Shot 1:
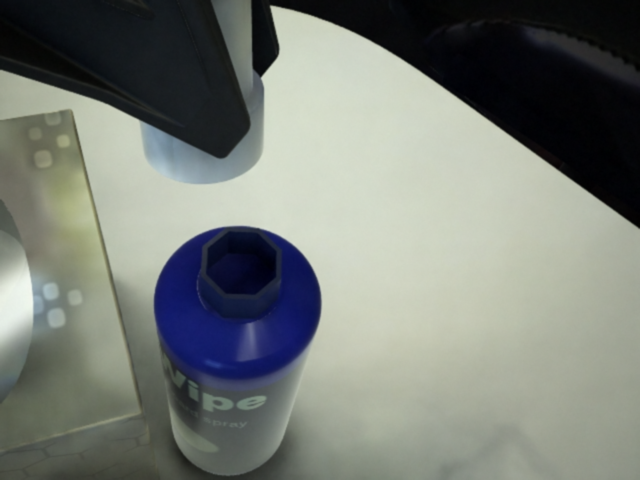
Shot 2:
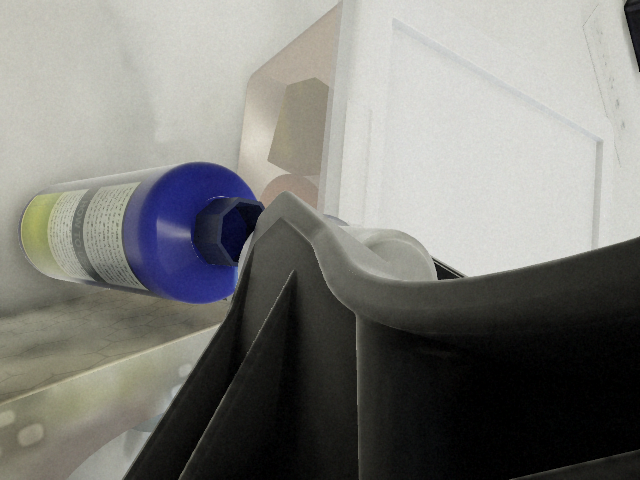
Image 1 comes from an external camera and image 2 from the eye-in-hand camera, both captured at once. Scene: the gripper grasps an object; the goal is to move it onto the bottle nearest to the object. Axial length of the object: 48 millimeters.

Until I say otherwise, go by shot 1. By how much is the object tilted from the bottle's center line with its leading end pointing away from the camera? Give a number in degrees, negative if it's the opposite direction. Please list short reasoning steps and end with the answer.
If it were straight, the object would be seen about 35° from end-on
It's seen about 51° from end-on
Its back end leans 51 - 35 = 16° away from the camera, so its leading end points toward the camera
Answer: -16
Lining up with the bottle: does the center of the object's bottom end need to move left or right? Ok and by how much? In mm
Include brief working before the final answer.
Leading end at (204,145), bottle at (241,262)
Gap along the axis ≈ 37.4 mm
Pushed straight on, it lands at (204,221)
Its miss has a component of 37.7 px left
Scale that way ≈ 3.6 px/mm
Offset = 37.7 / 3.6 = 10.5 mm
Answer: 10.5 mm right
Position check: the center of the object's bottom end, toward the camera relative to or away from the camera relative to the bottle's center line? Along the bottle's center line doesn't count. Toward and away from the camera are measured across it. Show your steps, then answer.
Shot 1: leading end at (204,145), bottle at (241,262)
Shot 2: leading end at (290,269), bottle at (246,233)
Let g be the gap along the axis, d the offset away from shot 1's camera, and s the offset to the right in shot 1
s ≈ -10.5 mm
In shot 1 it looks 27.5 mm out along the axis: 0.45 g + 0.89 d + 0.05 s = 27.5
In shot 2 it looks 11.2 mm out along the axis: 0.59 g - 0.8 d + 0.07 s = 11.2
Solving: g = 37.3 mm, d = 12.6 mm
Answer: away
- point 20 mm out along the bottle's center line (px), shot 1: (244,227)
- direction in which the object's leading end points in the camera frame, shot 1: [-0.06, 0.70, 0.71]
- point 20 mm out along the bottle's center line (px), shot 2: (286,233)
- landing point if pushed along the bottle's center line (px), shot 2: (210,263)
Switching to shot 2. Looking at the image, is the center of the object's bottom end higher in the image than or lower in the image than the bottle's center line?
lower
